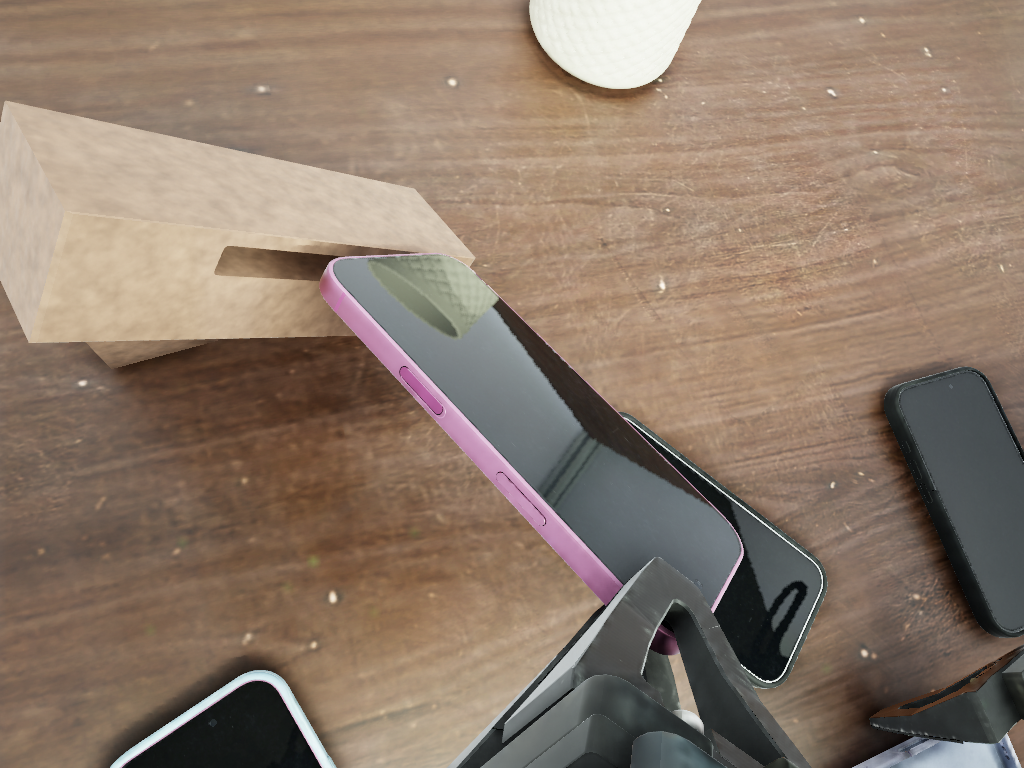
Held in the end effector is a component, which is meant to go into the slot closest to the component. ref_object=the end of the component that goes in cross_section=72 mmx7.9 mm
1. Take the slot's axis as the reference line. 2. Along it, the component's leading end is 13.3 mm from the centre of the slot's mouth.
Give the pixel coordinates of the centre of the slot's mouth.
[323, 268]

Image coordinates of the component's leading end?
[387, 262]

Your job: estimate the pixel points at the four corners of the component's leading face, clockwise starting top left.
[329, 255], [443, 250], [433, 267], [318, 275]

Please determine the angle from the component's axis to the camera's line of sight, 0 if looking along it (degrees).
61°

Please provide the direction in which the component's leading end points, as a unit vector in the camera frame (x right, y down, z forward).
[-0.68, -0.69, 0.25]

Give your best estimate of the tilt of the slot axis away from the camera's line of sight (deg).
51°

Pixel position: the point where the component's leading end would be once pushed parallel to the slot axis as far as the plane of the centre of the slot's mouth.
[367, 237]

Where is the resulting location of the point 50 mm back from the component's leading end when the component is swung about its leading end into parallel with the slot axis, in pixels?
[471, 366]

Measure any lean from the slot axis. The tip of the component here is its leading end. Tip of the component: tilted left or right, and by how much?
Left by 5°

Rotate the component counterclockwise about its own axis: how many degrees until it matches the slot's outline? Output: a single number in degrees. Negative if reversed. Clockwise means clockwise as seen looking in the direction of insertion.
0

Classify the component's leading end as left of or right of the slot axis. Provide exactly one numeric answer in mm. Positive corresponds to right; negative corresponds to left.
18.4

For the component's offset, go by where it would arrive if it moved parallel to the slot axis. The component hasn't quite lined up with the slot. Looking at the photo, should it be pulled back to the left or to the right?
It should be pulled back to the left.

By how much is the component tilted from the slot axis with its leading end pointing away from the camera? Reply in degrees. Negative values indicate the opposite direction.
-7

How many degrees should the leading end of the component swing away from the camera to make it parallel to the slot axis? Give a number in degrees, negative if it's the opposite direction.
7
